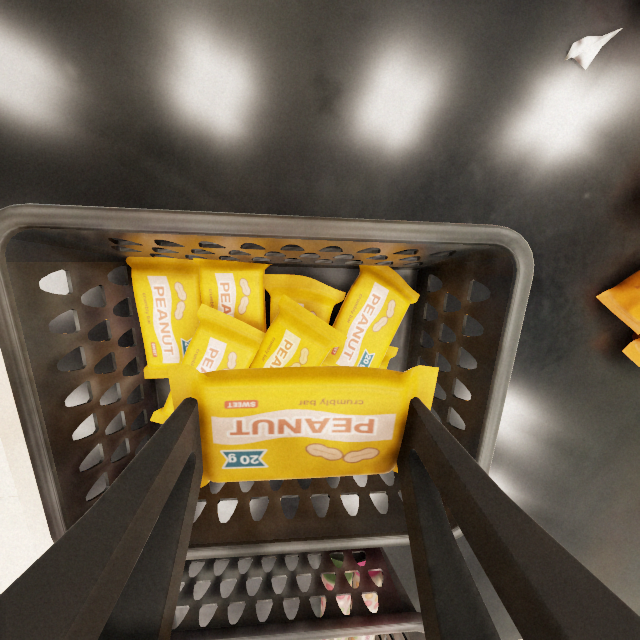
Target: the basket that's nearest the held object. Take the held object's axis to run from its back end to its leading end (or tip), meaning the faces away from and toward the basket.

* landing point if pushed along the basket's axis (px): (302, 374)
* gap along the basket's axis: 25.9 mm
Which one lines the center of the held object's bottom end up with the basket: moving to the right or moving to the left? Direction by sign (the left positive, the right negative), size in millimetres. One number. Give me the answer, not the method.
8.6
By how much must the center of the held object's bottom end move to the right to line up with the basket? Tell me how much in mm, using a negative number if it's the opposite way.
-8.6
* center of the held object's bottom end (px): (304, 410)
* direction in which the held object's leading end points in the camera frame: [-0.10, -0.32, 0.94]
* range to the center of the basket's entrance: 12.2 cm
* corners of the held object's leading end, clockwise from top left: (213, 364), (392, 363), (380, 448), (221, 456)
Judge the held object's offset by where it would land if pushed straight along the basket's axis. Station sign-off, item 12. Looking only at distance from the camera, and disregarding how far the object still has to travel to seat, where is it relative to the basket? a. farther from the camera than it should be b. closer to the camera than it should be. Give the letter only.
b
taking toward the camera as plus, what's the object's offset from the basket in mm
+17.8 mm
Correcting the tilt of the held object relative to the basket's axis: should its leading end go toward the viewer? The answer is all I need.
no
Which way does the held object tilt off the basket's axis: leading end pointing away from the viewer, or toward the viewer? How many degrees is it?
toward, 4 degrees
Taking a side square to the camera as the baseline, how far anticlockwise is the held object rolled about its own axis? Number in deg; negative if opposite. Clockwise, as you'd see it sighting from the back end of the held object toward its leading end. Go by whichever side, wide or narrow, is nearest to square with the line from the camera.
-5
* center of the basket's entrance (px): (280, 413)
